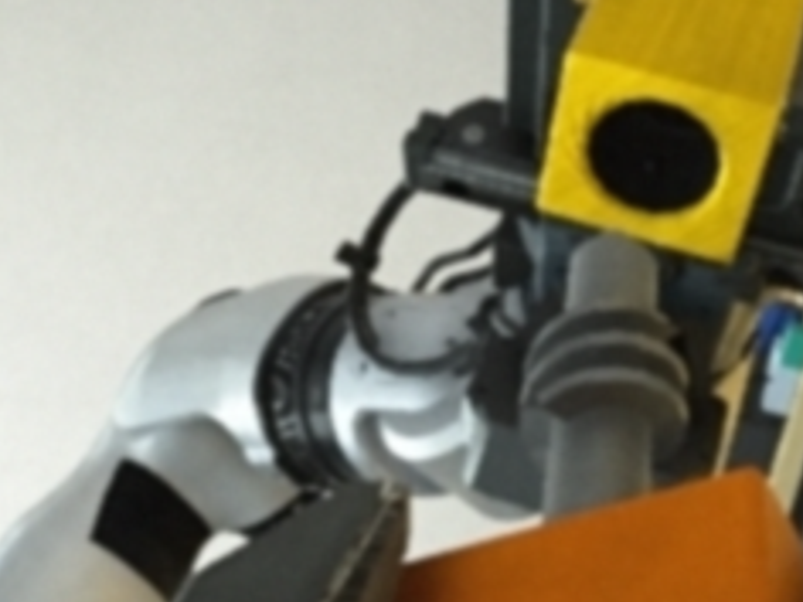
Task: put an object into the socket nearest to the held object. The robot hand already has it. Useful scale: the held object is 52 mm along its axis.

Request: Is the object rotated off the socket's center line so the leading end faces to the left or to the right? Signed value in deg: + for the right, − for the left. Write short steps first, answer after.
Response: Leading end at x=615, y=239
30 mm back along its center line: x=597, y=488
If it were straight, that would be at x=524, y=498
The difference has a component of 64.5 px to the right
At about 14.63 px/mm, that's 64.5 / 14.63 = 4.4 mm
Its tail end leans asin(4.4 / 30) = 8° that way, so its leading end points to the left
Final answer: -8
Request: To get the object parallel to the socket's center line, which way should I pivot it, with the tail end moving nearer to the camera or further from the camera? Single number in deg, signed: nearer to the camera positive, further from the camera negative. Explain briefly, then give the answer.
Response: If it were straight, the object would be seen about 40° from end-on
It's seen about 35° from end-on
Its tail end leans 40 - 35 = 5° nearer to the camera, so its leading end points further from the camera
Final answer: -5
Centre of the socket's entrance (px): x=650, y=160
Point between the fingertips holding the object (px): x=602, y=527
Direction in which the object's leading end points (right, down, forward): [0.16, -0.59, 0.79]
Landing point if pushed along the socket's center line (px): x=650, y=138
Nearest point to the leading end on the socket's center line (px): x=616, y=262
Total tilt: 10°
